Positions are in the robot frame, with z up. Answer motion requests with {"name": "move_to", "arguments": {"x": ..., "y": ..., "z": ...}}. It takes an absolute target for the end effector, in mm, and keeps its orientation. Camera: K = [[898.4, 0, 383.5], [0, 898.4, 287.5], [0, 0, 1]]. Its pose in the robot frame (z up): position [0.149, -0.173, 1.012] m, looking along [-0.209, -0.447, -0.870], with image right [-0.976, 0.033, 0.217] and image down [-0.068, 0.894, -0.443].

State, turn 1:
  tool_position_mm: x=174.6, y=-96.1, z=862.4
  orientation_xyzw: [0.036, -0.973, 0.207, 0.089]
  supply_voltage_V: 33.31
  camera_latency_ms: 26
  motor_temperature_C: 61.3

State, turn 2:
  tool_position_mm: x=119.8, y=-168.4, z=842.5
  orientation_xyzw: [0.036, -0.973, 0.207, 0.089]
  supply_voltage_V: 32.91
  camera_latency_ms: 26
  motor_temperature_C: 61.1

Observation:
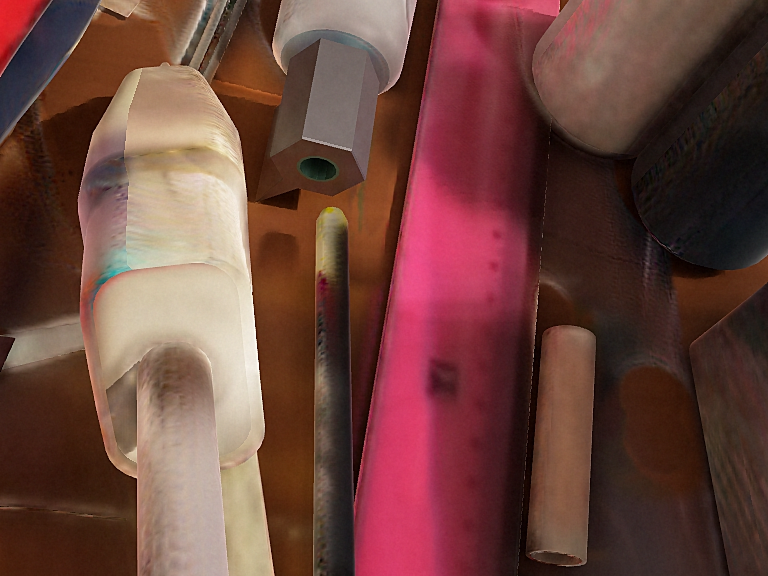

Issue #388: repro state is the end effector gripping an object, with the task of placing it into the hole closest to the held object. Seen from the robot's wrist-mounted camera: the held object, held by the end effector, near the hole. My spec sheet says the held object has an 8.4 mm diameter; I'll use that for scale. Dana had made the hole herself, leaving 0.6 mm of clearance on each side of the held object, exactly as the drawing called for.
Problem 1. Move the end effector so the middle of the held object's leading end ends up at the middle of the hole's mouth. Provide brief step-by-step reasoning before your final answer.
Now at x=119.8, y=-168.4, z=842.5
Move by x=4.8, y=-8.7, z=7.3
x: 119.8 + 4.8 = 124.6
y: -168.4 - 8.7 = -177.1
z: 842.5 + 7.3 = 849.8
=> {"name": "move_to", "arguments": {"x": 124.6, "y": -177.1, "z": 849.8}}
